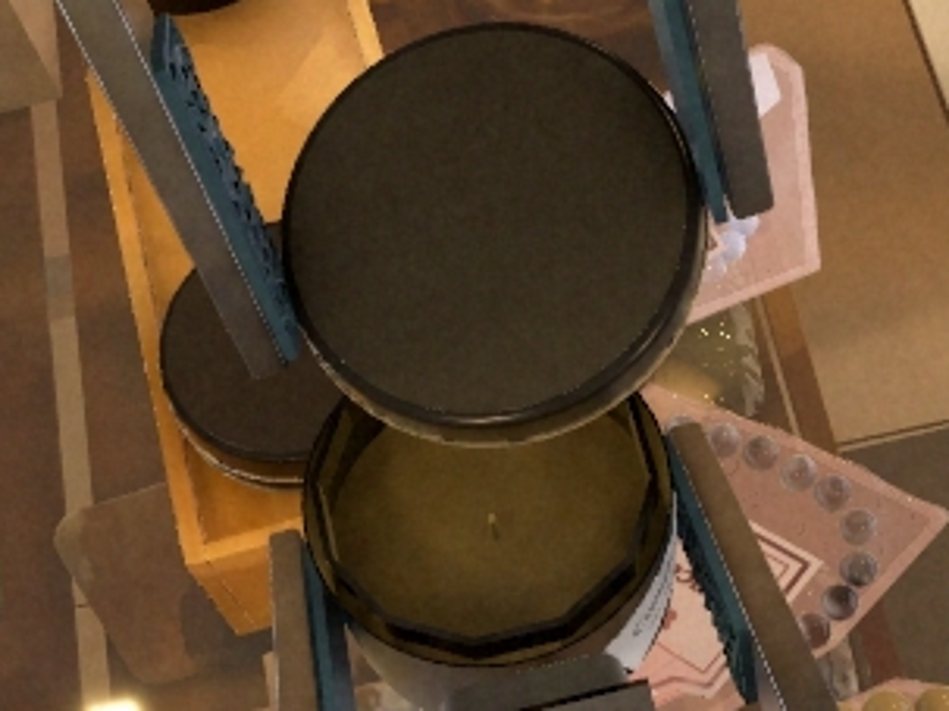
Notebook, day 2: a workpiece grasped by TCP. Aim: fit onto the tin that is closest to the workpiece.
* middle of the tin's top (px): (480, 480)
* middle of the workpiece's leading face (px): (493, 241)
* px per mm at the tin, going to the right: 5.9
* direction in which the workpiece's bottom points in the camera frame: [0.23, 0.17, 0.96]
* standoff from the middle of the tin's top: 30.0 mm
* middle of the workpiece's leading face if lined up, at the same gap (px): (458, 400)
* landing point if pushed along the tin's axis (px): (510, 332)
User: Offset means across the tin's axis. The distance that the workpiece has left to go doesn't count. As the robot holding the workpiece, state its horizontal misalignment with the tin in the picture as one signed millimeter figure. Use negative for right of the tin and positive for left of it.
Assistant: -10.7 mm
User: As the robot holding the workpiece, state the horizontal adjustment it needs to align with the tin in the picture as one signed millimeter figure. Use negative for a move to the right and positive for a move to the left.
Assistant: +10.7 mm
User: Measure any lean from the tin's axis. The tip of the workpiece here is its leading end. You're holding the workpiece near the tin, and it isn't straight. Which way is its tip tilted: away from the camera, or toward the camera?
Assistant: away
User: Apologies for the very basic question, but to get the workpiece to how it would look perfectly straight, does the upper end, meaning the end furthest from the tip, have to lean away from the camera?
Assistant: Yes
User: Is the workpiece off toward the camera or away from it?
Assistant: away
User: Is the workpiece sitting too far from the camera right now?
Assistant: Yes
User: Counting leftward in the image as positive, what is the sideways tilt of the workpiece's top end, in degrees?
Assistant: 5°
